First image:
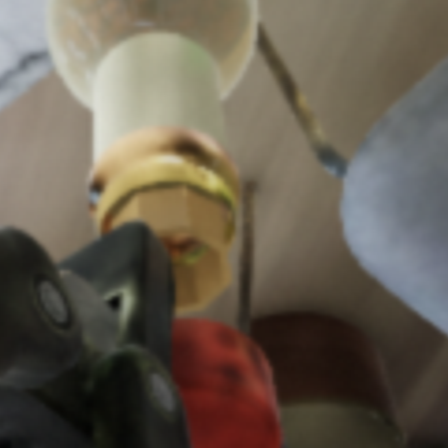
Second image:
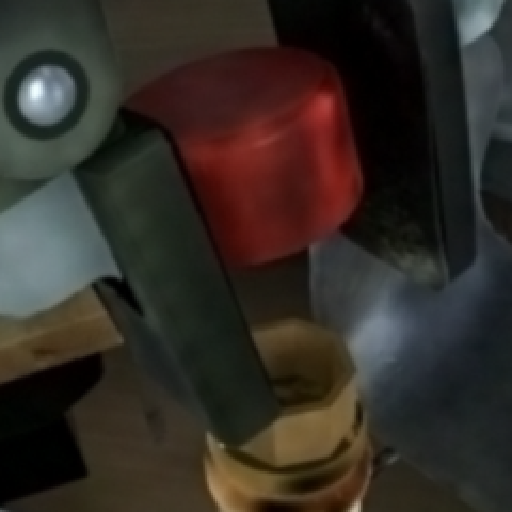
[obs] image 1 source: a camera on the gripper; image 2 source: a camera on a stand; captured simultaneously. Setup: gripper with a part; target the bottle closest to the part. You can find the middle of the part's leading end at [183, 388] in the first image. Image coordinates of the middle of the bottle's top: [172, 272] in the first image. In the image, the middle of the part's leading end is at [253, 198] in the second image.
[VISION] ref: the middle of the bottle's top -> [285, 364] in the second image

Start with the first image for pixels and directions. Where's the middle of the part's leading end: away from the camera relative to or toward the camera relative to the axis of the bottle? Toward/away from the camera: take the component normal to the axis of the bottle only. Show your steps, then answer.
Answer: The first image: leading end at [183, 388], bottle at [172, 272]
The second image: leading end at [253, 198], bottle at [285, 364]
Let g be the gap along the axis, d the offset away from the first image's camera, and s the offset to the right in the first image
s ≈ -0.2 mm
In the first image it looks 16.2 mm out along the axis: 0.67 g + 0.74 d = 16.2
In the second image it looks -2.1 mm across the axis (right is positive): 0.99 d - 0.13 s = -2.1
Solving: g = 26.6 mm, d = -2.1 mm
Answer: Toward

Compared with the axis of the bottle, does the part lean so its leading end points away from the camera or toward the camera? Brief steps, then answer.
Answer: Leading end at [183, 388]
10 mm back along its center line: [187, 436]
If it were straight, that would be at [188, 444]
The difference has a component of 7.6 px toward the camera
At about 4.68 px/mm, that's 7.6 / 4.68 = 1.6 mm
Its back end leans asin(1.6 / 10) = 9° that way, so its leading end points away from the camera
Answer: Away

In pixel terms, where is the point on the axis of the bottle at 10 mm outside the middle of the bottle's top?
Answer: [177, 316]

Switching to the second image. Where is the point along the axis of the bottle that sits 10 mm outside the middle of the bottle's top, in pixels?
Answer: [281, 308]

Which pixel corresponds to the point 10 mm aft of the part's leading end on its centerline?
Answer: [229, 121]

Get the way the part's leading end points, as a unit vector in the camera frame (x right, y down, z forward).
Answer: [0.32, 0.64, 0.71]

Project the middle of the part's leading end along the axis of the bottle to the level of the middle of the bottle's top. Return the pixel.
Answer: [269, 368]

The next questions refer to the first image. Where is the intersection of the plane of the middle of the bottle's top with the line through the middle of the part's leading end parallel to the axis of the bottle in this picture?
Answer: [170, 262]

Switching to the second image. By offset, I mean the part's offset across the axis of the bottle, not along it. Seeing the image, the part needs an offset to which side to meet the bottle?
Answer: The right

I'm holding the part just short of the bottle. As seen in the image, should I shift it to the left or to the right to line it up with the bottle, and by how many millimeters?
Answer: To the right, 2.1 mm
